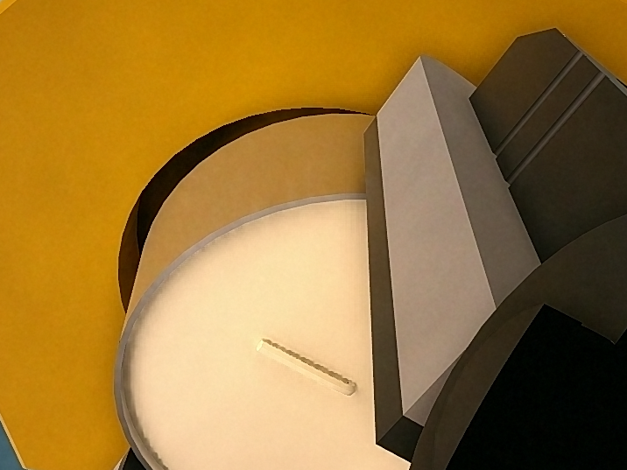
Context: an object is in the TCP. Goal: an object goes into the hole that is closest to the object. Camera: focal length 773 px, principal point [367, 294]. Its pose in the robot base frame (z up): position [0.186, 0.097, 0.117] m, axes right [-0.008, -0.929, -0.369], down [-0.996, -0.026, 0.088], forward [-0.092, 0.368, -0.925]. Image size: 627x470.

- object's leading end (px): [338, 294]
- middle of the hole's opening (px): [318, 295]
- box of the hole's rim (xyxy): [118, 108, 514, 435]
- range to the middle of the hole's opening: 8.0 cm
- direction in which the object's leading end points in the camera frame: [-0.10, -0.57, 0.81]
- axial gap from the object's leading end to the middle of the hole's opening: 3.1 mm
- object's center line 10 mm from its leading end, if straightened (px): [338, 359]
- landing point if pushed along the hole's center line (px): [337, 277]

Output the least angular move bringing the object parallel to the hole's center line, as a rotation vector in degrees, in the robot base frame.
[-3, 1, -2]

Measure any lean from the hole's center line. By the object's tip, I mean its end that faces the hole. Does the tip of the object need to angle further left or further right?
Further right

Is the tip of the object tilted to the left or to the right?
The tip is tilted to the left.

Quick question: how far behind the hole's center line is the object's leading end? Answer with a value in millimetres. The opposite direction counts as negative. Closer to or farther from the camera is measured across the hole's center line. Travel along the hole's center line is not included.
-2.2

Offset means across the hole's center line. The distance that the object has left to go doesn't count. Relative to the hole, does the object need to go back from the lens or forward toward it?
Back from the lens, 2.2 mm.

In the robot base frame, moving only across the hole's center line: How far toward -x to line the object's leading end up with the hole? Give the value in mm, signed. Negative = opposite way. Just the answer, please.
1.9

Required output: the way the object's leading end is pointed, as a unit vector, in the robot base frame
[0.49, 0.41, -0.77]

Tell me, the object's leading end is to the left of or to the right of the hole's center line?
right

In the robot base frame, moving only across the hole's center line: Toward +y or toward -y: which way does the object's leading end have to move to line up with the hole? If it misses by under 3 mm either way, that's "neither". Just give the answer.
neither
